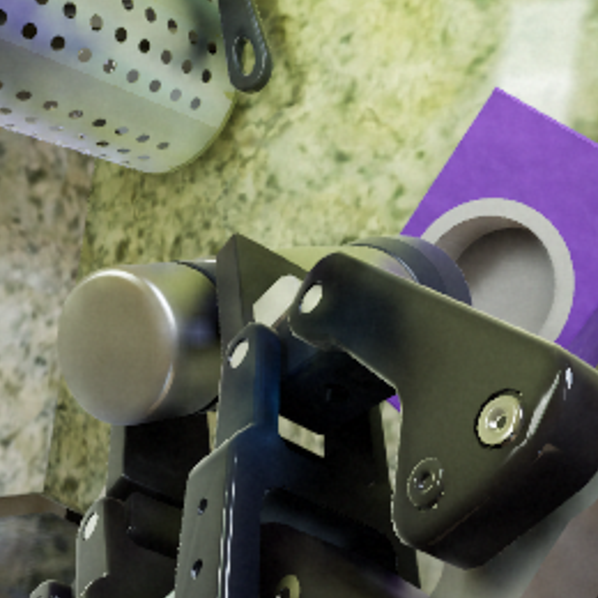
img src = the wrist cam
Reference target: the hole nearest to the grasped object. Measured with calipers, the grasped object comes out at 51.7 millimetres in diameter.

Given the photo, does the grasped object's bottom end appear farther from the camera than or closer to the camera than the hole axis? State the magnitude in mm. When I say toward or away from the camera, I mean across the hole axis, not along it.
7.3 mm farther

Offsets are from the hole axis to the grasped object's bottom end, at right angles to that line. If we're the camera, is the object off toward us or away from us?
away from us

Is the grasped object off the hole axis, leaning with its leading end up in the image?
yes

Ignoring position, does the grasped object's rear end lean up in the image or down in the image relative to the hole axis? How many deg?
6° down

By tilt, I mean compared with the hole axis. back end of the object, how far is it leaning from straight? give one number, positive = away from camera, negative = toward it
-8°
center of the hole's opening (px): (482, 287)
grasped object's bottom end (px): (400, 311)
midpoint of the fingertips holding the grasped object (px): (210, 327)
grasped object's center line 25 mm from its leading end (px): (370, 315)
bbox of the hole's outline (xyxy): [417, 215, 555, 360]
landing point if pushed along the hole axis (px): (455, 322)
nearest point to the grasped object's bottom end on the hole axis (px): (430, 272)
